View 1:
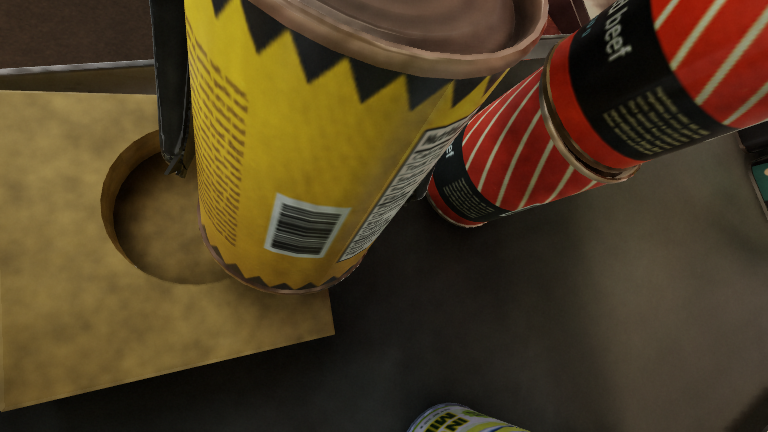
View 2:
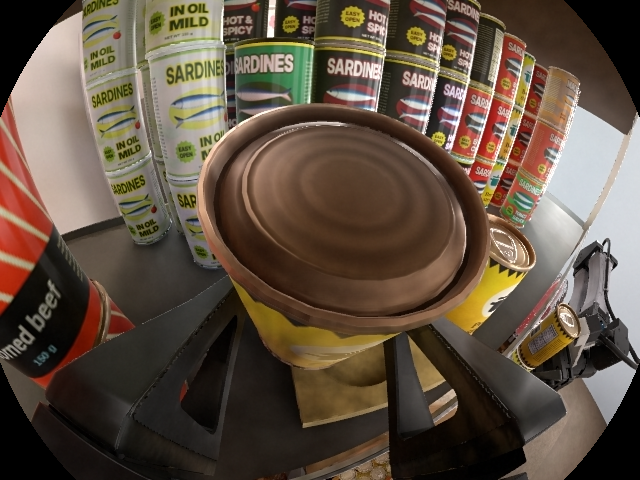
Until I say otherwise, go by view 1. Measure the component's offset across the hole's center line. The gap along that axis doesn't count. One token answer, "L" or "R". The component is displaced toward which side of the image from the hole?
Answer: R

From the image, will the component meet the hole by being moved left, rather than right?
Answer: Yes

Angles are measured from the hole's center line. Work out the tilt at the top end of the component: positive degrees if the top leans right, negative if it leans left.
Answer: -3°

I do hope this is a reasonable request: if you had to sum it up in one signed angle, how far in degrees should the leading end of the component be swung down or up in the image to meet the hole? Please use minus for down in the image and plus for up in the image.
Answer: +15°

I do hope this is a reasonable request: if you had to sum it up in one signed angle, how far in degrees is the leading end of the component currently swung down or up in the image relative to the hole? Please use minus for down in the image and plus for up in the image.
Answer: -15°

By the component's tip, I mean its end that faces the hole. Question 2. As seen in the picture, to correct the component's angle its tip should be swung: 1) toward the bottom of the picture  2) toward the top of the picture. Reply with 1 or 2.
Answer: 2

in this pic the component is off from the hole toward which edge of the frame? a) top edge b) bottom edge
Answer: b

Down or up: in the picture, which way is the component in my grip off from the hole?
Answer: down

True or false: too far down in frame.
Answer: True
